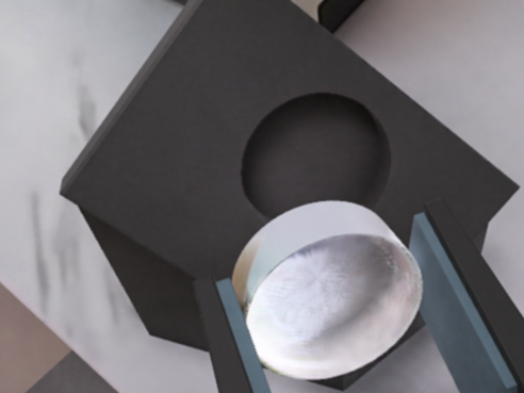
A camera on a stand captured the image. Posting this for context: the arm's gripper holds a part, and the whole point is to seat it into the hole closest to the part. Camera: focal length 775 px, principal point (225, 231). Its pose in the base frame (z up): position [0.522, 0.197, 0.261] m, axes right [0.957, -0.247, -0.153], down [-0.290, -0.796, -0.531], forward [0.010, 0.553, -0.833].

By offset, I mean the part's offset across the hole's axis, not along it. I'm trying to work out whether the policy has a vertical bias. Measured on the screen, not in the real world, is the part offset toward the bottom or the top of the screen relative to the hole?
Bottom
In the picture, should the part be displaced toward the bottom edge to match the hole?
No
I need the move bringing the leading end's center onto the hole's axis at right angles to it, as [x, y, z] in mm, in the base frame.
[11.9, 4.5, 7.2]
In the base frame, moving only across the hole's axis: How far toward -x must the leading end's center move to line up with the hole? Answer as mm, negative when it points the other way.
-11.9
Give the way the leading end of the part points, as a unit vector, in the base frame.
[-0.05, 0.94, -0.34]
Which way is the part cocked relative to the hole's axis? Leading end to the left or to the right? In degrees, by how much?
left, 6°
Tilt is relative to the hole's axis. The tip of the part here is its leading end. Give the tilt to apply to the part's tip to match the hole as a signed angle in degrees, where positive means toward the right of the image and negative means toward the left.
+6°
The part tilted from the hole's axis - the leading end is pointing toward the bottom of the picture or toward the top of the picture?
up
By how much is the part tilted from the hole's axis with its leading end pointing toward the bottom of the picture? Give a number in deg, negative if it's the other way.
-11
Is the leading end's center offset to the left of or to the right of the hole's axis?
left
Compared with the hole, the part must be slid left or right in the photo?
Right
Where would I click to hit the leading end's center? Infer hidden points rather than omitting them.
(313, 272)
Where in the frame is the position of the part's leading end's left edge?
(230, 283)
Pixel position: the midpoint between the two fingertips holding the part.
(321, 278)
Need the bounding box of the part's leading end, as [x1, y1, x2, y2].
[231, 199, 394, 337]
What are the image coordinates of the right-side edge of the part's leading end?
(393, 262)
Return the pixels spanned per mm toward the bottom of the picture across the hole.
3.6
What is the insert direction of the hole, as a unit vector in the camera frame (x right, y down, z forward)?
[-0.13, -0.39, 0.91]
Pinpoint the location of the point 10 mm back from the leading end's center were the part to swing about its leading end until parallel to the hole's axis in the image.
(324, 293)
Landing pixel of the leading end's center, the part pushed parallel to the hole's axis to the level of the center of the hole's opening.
(281, 210)
